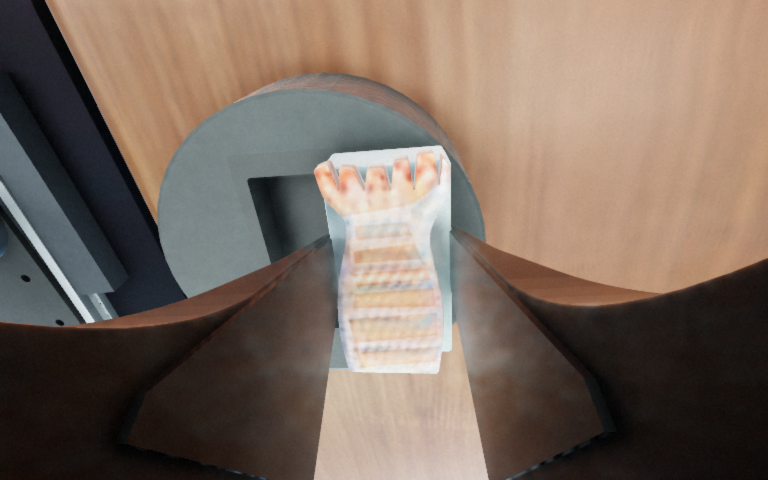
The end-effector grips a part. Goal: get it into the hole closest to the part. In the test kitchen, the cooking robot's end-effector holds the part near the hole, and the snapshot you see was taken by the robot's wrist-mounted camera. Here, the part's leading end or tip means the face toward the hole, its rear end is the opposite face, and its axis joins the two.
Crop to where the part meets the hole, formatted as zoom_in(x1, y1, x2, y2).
zoom_in(180, 0, 630, 450)
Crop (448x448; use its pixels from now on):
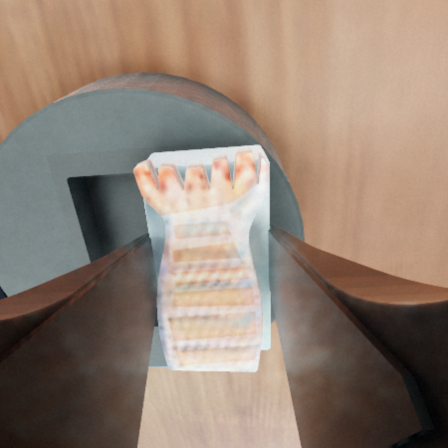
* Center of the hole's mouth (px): (141,259)
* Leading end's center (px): (212,240)
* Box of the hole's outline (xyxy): [66, 169, 201, 328]
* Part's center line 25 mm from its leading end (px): (211,274)
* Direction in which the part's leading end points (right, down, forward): [0.04, -0.42, 0.91]
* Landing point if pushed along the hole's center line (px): (212,232)
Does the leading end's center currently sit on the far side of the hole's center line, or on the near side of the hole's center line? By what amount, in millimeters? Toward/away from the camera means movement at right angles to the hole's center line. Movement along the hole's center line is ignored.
Near side, 18 mm
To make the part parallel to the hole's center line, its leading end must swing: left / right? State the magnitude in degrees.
Left, 1.2 degrees
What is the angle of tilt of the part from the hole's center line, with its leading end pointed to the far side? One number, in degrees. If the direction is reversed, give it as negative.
5.9
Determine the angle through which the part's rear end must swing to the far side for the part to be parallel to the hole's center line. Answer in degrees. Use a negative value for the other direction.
5.9
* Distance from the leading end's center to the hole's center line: 31 mm
